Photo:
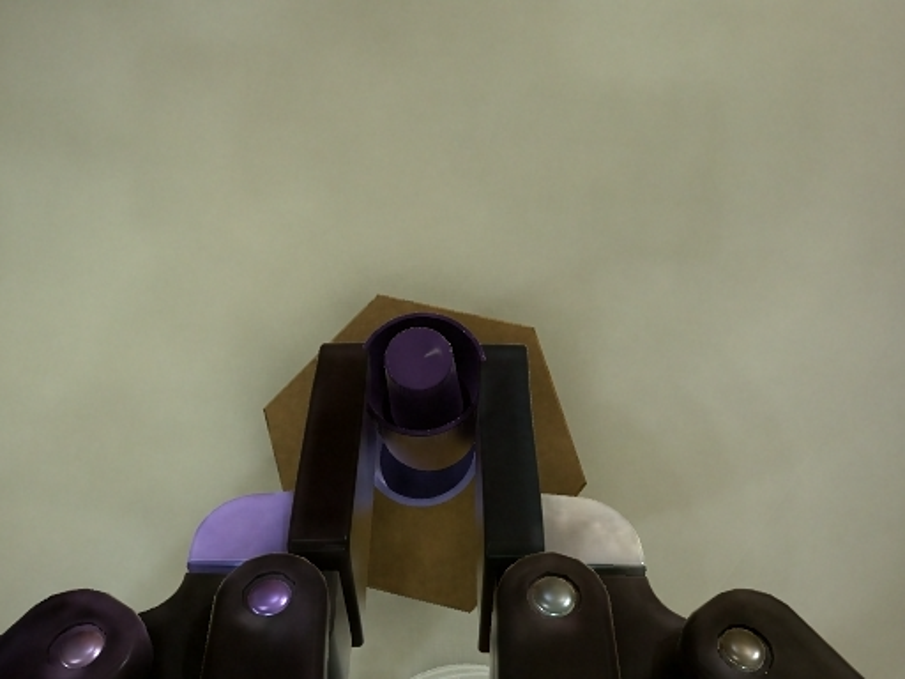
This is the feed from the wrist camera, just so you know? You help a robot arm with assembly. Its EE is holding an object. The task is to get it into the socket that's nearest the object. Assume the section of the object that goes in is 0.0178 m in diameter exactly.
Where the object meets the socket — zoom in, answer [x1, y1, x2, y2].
[330, 330, 570, 570]
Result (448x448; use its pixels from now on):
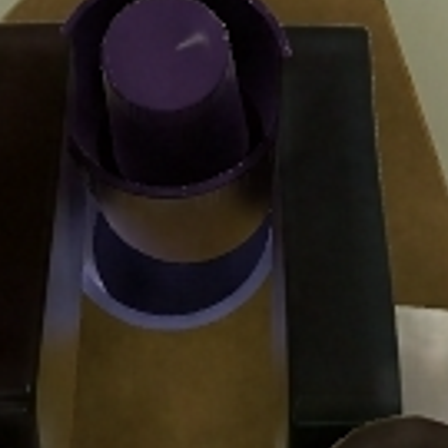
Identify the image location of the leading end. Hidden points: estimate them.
x=186, y=175
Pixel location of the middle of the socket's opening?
x=170, y=214
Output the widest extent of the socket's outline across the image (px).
202
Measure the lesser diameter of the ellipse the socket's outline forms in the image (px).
197
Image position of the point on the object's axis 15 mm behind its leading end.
x=176, y=115
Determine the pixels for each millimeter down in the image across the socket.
10.5
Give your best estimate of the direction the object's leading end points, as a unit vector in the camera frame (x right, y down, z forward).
[0.03, 0.40, 0.92]
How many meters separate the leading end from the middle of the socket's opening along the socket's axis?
Unclear when looking along the axis: roughly 0.0020 to 0.0190 m. A side view would help.
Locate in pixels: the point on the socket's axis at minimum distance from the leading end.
x=156, y=186
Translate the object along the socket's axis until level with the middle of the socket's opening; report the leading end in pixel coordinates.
x=197, y=204
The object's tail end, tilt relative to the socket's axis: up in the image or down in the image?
Up
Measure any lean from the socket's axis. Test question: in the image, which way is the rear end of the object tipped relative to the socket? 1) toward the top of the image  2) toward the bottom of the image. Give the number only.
1
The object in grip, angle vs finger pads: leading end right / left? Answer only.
Right
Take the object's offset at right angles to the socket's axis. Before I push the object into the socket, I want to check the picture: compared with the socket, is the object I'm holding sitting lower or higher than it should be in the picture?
higher
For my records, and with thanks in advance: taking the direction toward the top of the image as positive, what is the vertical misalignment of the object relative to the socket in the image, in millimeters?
+0.9 mm
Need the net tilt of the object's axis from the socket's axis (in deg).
8
